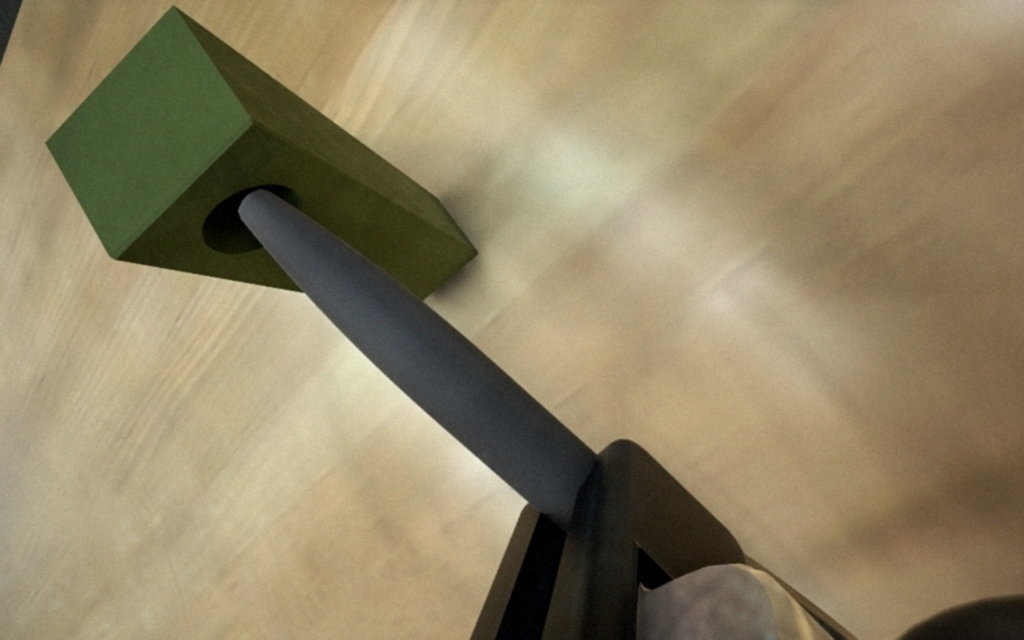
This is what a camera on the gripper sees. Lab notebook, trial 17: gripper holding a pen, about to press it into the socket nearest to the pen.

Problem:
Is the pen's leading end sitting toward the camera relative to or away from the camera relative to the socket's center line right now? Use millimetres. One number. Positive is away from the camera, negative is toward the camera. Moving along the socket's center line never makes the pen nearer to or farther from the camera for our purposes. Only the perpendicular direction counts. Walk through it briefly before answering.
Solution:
Leading end at (249, 200), socket at (254, 220)
Gap along the axis ≈ 2.7 mm
Pushed straight in, it lands at (238, 183)
Its miss has a component of 40.6 px toward the camera
Scale that way ≈ 5.15 px/mm
Offset = 40.6 / 5.15 = 7.9 mm
Final answer: -7.9
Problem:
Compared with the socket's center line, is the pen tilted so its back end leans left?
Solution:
no
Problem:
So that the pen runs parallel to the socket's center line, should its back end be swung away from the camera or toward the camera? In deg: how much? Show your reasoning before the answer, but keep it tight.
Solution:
If it were straight, the pen would be seen about 54° from end-on
It's seen about 67° from end-on
Its back end leans 67 - 54 = 13° away from the camera, so its leading end points toward the camera
Final answer: toward, 13°
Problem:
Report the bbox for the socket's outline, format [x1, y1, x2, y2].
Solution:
[201, 184, 301, 253]
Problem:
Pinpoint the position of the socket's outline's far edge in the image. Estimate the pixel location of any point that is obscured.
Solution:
(270, 244)
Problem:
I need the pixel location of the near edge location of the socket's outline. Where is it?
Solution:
(236, 192)
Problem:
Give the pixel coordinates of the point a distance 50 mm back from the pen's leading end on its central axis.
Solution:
(563, 472)
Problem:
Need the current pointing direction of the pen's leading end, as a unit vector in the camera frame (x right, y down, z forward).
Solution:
[-0.74, -0.66, -0.08]
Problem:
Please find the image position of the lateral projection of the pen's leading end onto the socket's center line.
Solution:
(264, 236)
